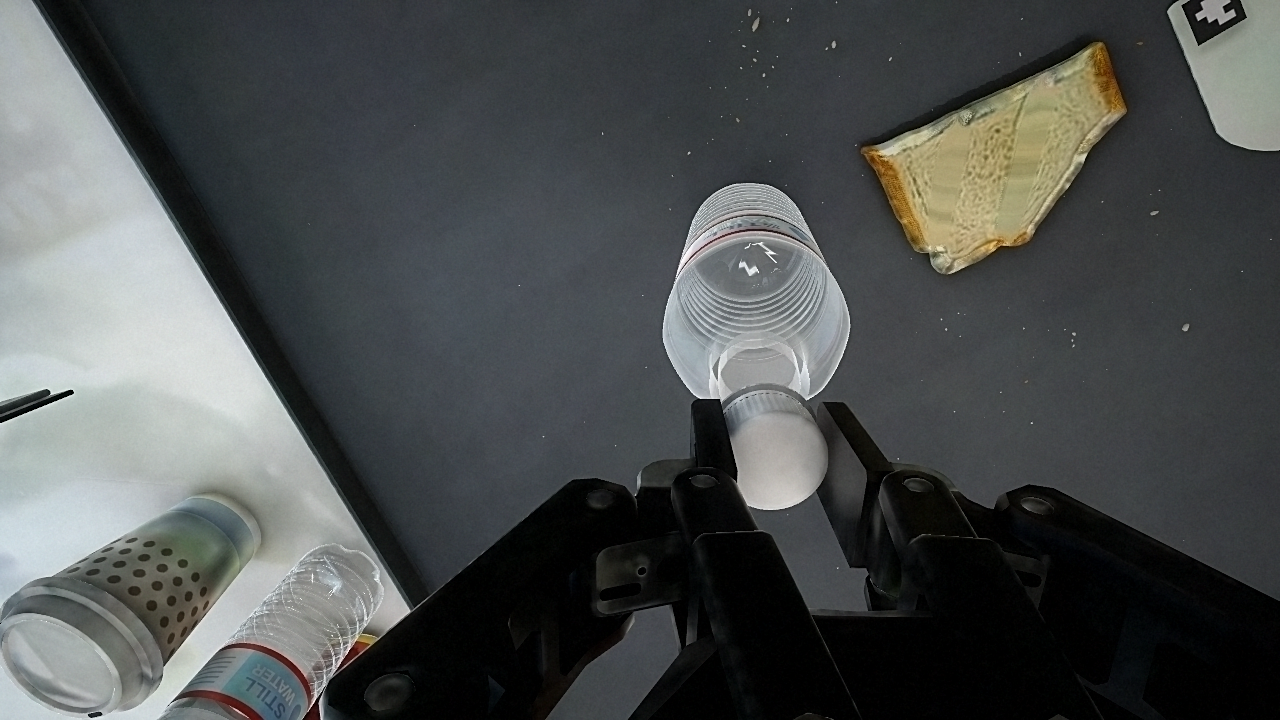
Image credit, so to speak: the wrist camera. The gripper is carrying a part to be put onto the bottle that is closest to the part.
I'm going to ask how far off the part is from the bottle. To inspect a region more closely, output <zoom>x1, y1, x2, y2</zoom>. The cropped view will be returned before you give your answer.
<zoom>630, 330, 860, 560</zoom>
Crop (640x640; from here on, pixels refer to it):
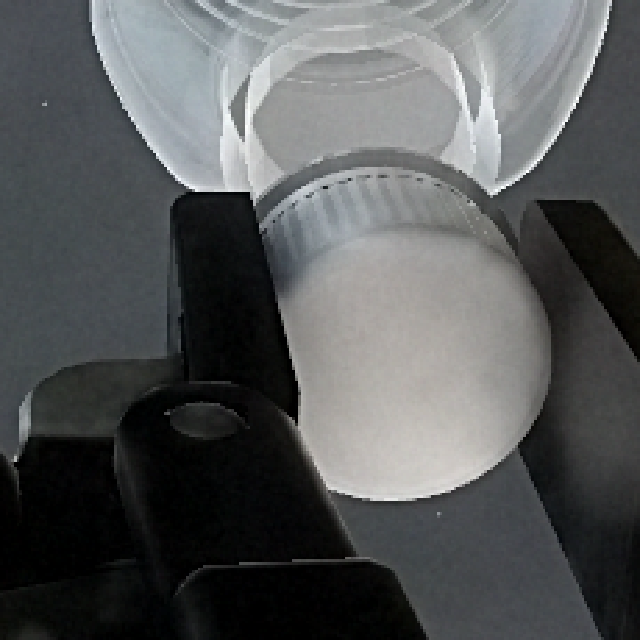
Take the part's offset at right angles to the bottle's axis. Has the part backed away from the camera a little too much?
Yes
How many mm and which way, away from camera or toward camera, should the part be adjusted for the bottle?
5.4 mm toward the camera.
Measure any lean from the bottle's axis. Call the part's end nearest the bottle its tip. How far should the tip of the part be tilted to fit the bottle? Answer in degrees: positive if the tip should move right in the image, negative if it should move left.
+7°
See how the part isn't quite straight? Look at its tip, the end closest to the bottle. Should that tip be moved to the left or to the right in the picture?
Right
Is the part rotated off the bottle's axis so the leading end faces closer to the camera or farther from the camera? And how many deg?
3 degrees farther
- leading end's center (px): (368, 287)
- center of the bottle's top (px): (359, 153)
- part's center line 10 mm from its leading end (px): (387, 336)
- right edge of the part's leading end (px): (520, 269)
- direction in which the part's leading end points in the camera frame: [0.00, -0.31, 0.95]
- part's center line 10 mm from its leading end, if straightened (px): (372, 342)
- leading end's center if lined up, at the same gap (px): (365, 232)
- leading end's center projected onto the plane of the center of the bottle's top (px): (361, 204)
